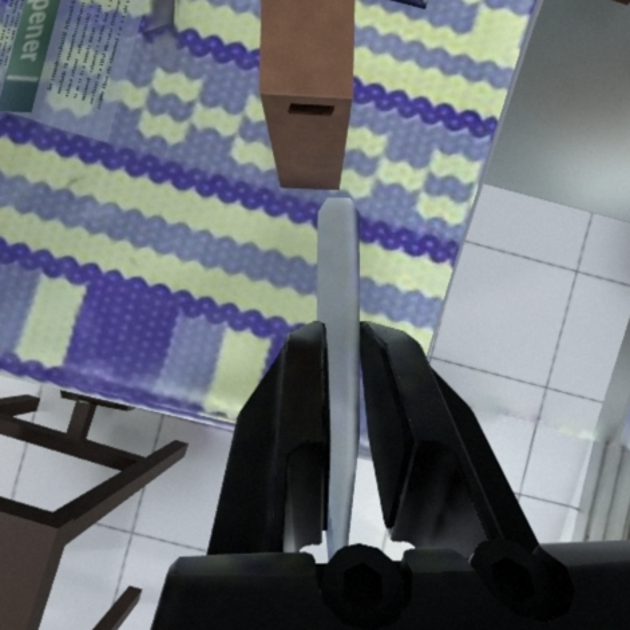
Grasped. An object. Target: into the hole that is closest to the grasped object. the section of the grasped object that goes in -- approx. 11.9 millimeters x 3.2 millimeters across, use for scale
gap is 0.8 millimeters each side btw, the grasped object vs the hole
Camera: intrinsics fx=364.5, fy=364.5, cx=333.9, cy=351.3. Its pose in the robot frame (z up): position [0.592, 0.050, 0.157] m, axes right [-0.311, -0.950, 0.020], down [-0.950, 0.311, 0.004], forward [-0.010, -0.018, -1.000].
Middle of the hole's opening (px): (310, 109)
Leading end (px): (338, 198)
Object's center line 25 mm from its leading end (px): (338, 294)
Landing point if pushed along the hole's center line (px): (340, 87)
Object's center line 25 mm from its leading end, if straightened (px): (336, 293)

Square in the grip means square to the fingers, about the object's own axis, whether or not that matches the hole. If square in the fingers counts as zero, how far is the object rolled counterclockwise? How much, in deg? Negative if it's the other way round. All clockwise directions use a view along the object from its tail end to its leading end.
3

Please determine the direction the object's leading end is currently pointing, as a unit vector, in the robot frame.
[0.94, -0.31, 0.16]

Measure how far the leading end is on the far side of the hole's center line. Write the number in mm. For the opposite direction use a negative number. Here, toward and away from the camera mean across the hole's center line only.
-9.7

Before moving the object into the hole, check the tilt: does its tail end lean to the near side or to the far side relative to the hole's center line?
Far side

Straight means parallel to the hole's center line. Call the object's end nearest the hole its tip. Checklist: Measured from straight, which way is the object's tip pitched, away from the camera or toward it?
The tip is pitched 9° toward the camera.

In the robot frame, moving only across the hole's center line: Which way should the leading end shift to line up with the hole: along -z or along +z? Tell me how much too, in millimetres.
9.5 mm -z

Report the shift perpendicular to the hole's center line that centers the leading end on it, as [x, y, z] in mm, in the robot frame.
[2.7, 7.8, -9.5]

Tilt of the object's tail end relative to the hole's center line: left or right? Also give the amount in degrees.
1° right

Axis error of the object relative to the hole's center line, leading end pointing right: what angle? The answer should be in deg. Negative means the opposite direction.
-1
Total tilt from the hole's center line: 10°
